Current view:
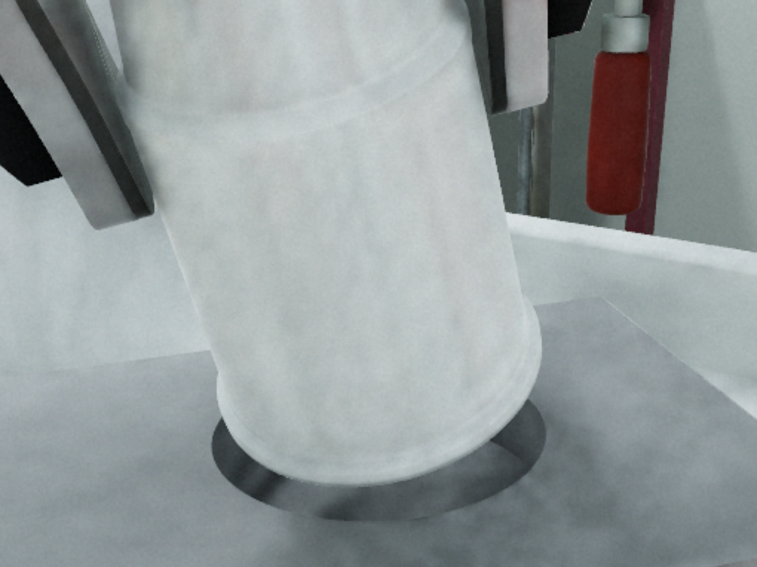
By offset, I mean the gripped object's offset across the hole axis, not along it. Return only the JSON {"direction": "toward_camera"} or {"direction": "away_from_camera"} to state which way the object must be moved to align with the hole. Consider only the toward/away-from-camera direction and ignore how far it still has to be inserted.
{"direction": "away_from_camera"}

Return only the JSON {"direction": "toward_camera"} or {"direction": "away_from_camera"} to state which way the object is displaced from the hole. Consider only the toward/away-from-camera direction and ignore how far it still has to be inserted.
{"direction": "toward_camera"}

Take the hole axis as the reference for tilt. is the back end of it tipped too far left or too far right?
left

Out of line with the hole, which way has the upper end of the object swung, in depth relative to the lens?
Toward the lens

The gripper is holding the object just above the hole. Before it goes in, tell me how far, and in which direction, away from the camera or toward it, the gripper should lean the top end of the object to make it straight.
17 degrees, away from the camera
